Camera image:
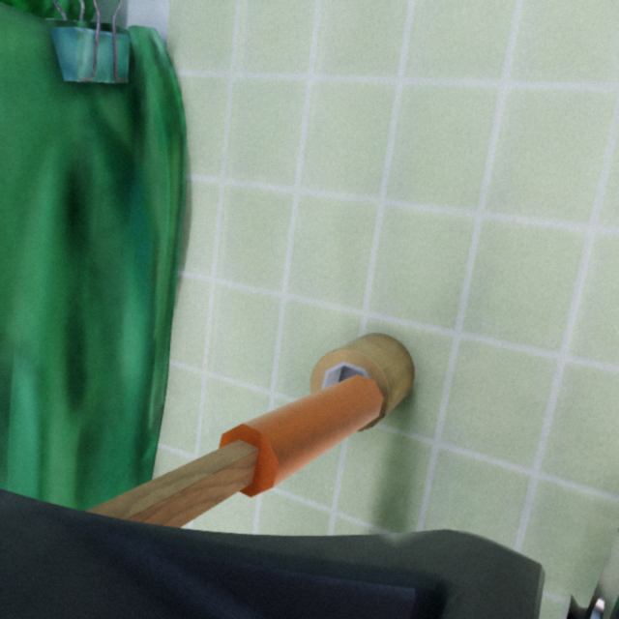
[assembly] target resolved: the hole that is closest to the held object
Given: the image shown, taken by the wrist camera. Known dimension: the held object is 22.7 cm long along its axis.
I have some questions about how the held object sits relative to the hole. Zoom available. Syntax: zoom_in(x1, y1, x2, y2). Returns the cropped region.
zoom_in(260, 280, 480, 500)
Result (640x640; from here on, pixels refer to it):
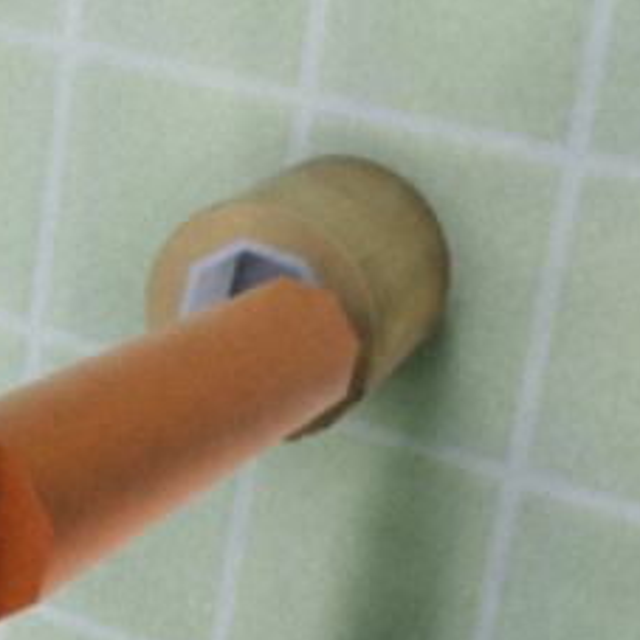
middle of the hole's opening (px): (255, 323)
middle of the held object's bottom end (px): (292, 346)
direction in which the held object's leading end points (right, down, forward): [0.44, -0.05, 0.90]
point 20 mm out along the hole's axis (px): (191, 368)
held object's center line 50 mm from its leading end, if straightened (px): (100, 496)
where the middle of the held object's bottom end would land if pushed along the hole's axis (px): (319, 325)
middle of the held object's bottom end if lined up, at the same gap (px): (227, 343)

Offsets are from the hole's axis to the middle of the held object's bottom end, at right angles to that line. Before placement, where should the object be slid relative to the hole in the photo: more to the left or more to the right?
It should be slid more to the left.

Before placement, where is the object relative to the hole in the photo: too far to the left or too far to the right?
It's too far to the right.

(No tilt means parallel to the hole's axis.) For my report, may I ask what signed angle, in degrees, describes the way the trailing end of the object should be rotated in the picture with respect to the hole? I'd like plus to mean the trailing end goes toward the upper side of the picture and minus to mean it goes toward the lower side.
-5°

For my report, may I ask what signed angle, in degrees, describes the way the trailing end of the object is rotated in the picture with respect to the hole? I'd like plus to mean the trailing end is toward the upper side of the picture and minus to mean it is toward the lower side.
+5°
